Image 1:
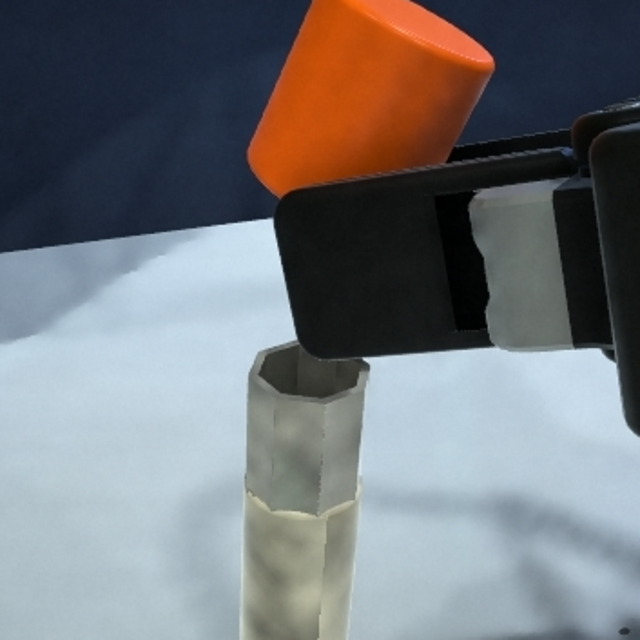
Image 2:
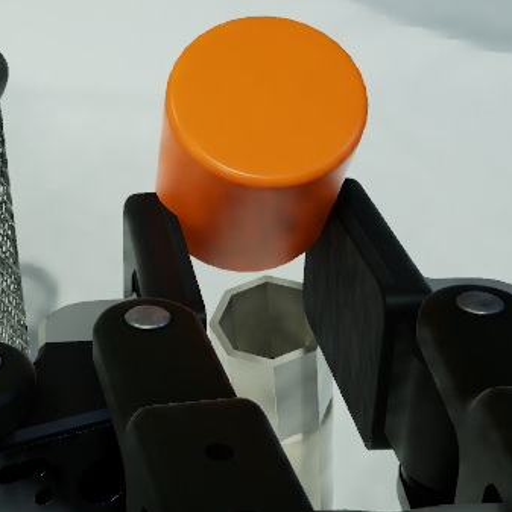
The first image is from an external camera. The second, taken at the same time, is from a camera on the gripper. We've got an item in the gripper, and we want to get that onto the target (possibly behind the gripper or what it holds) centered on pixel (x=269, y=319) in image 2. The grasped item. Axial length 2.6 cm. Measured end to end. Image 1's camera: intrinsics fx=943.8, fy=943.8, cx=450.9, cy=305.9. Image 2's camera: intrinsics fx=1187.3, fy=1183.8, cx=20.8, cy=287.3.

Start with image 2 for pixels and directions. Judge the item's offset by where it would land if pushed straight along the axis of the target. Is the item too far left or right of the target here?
left
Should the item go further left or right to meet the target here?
right
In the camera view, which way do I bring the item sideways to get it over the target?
To the right
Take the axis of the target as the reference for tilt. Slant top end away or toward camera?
away
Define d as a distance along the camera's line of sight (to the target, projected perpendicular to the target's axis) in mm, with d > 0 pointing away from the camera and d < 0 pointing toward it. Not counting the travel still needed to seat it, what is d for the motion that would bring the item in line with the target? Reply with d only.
3
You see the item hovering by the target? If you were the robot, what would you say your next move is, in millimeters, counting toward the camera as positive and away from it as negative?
-3 mm
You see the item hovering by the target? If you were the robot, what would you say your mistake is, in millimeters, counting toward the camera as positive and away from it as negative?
+3 mm
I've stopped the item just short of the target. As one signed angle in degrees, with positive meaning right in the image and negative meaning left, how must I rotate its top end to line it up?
-10°
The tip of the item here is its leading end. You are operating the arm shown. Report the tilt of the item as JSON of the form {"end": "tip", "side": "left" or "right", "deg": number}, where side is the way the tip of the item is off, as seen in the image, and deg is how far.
{"end": "tip", "side": "left", "deg": 10}
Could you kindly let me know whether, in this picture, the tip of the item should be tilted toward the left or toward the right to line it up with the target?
The tip should be tilted toward the right.
